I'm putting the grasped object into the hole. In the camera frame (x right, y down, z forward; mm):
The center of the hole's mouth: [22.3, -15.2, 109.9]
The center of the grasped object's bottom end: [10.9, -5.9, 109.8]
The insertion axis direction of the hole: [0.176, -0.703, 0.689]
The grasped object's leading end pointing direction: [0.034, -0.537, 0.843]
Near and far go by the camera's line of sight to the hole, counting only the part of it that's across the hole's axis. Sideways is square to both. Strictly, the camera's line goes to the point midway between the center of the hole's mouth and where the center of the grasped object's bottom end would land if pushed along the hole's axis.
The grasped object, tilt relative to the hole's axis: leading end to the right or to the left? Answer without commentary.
left
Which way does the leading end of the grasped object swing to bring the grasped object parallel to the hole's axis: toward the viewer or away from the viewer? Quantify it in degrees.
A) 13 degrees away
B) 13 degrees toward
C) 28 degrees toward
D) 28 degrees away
B
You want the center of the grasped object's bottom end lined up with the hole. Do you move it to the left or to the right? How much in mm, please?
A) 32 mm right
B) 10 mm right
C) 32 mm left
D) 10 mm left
B
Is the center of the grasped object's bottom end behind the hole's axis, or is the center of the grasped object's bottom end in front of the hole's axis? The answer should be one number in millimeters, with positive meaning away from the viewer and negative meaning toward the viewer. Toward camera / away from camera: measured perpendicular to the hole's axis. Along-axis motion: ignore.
6
